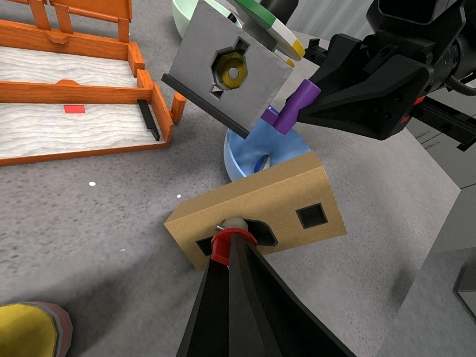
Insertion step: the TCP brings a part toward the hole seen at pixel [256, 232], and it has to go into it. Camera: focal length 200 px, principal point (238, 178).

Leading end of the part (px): (235, 224)
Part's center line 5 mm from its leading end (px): (235, 230)
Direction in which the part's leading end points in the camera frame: [0.03, -0.51, 0.86]
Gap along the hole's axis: 1.9 mm
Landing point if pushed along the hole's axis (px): (235, 222)
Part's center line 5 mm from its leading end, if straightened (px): (234, 229)
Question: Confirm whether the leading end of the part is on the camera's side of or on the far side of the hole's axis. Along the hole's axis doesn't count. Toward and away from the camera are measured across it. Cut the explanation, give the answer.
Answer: Camera's side
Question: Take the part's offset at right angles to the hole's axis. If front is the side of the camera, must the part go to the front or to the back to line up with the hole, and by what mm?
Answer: To the back, 4.8 mm.
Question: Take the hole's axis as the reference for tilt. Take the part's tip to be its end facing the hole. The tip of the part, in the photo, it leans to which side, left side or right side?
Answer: left
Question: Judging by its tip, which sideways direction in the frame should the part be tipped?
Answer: Right
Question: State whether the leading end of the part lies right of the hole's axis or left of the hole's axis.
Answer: Left
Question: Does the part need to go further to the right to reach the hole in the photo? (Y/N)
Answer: Y
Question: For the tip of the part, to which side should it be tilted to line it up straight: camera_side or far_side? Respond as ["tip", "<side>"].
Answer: ["tip", "far_side"]
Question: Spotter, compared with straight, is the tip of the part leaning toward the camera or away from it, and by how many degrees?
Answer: Toward the camera, 5°
